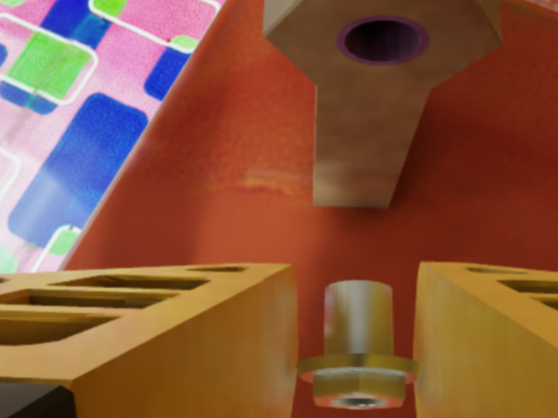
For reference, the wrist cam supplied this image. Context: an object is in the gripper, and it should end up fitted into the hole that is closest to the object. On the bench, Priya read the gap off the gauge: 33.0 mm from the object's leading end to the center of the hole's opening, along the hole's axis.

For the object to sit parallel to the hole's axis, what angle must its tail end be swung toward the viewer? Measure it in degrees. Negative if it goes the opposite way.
-2
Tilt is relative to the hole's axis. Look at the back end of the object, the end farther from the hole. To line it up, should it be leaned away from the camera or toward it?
Away
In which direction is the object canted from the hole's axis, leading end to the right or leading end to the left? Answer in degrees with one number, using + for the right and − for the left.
-1
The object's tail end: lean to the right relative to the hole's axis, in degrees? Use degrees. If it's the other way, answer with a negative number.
1
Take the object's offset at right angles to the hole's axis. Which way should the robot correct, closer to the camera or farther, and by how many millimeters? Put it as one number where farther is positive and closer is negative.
-2 mm
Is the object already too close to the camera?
No
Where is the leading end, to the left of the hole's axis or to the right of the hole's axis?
left
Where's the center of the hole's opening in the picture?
(382, 41)
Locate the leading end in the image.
(358, 289)
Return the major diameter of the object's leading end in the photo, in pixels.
67 px
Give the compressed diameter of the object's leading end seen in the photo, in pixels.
19 px
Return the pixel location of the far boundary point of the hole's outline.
(381, 61)
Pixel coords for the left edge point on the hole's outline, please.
(344, 42)
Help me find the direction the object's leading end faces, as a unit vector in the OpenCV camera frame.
[0.02, -0.92, 0.40]
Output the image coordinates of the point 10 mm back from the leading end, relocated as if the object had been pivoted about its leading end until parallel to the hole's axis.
(357, 376)
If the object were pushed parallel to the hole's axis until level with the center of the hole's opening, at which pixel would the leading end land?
(360, 48)
